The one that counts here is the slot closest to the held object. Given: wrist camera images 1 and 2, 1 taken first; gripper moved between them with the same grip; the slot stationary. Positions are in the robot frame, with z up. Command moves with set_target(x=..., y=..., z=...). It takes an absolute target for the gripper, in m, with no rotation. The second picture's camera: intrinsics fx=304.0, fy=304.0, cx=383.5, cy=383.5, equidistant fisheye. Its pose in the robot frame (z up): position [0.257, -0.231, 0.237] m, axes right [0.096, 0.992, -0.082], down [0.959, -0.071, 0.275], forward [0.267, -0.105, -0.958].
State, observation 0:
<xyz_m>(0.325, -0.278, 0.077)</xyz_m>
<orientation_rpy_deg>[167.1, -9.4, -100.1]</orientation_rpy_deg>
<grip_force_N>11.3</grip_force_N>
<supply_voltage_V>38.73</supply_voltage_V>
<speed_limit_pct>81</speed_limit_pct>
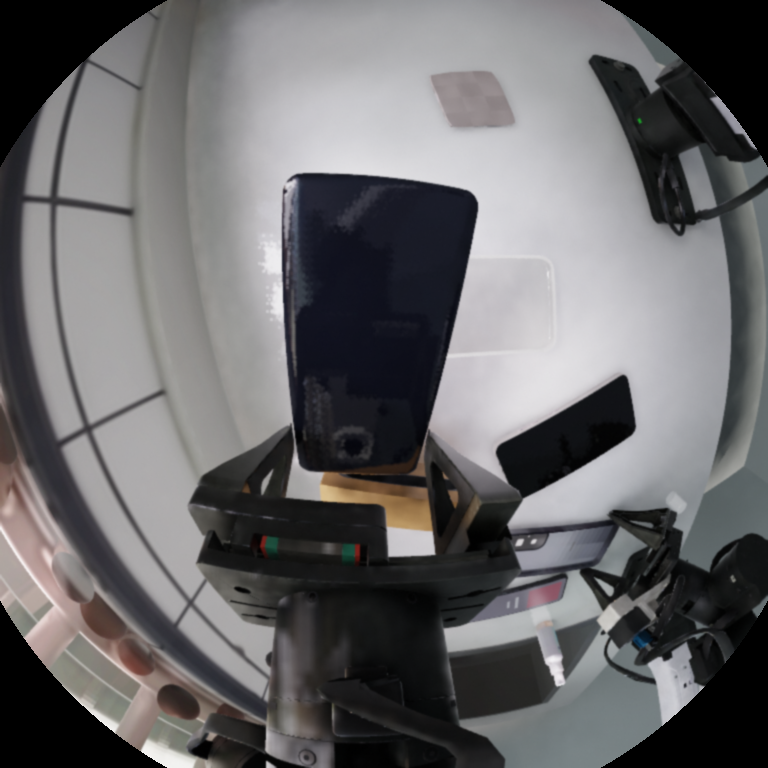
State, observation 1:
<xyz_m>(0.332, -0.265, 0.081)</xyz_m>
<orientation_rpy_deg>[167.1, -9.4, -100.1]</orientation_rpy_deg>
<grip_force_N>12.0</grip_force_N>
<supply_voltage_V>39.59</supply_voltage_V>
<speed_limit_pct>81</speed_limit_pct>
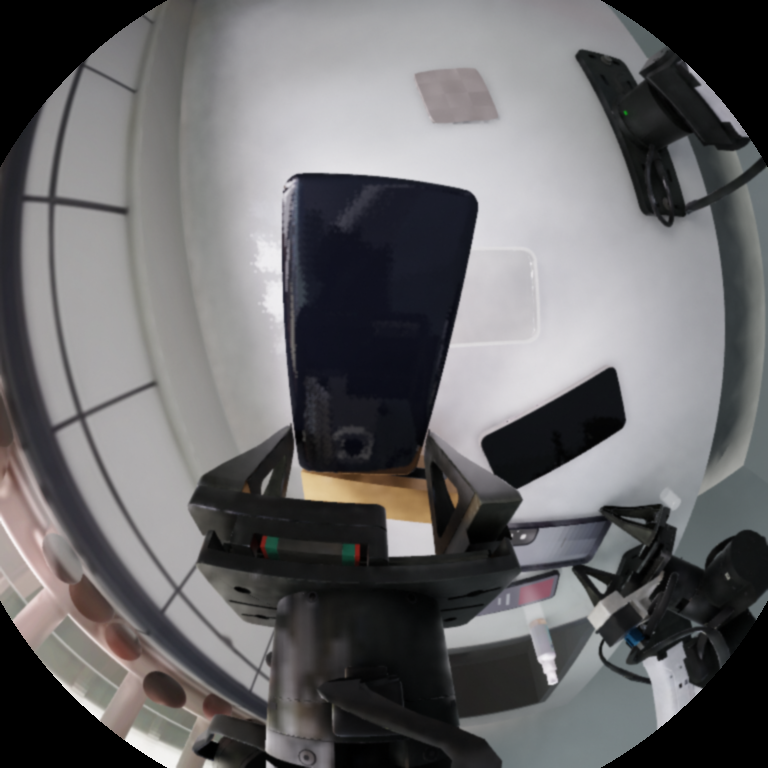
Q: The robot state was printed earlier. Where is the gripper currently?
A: (0.332, -0.265, 0.081)

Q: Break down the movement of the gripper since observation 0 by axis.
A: (0.007, 0.013, 0.004)
